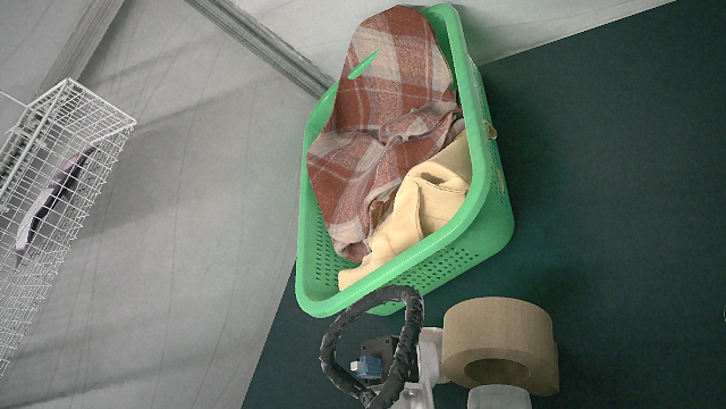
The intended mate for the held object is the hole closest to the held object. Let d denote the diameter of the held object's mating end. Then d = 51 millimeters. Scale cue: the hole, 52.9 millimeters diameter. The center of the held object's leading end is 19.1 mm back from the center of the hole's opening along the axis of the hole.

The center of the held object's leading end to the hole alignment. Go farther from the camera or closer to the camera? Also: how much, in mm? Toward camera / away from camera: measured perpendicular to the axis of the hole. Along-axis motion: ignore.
Unclear from this view: somewhere between 1.0 mm closer and 9.0 mm farther. I'd look again from closer, or from another side.
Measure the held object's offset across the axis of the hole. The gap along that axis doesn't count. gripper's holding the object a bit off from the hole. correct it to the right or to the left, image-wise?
to the left
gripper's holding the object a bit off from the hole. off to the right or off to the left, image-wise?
to the right
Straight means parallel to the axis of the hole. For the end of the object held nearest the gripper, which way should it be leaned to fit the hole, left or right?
left
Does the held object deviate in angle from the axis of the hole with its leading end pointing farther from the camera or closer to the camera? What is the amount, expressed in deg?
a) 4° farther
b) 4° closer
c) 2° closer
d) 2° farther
b
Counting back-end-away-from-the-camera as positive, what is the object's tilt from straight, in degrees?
4 degrees
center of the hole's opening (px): (496, 372)
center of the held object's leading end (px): (498, 393)
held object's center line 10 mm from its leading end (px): (499, 406)
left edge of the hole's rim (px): (463, 370)
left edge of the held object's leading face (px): (468, 392)
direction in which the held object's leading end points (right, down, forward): [0.07, -0.85, 0.52]
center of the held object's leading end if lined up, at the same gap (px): (496, 395)
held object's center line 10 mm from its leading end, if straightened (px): (498, 406)
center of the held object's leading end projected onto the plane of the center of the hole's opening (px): (498, 370)
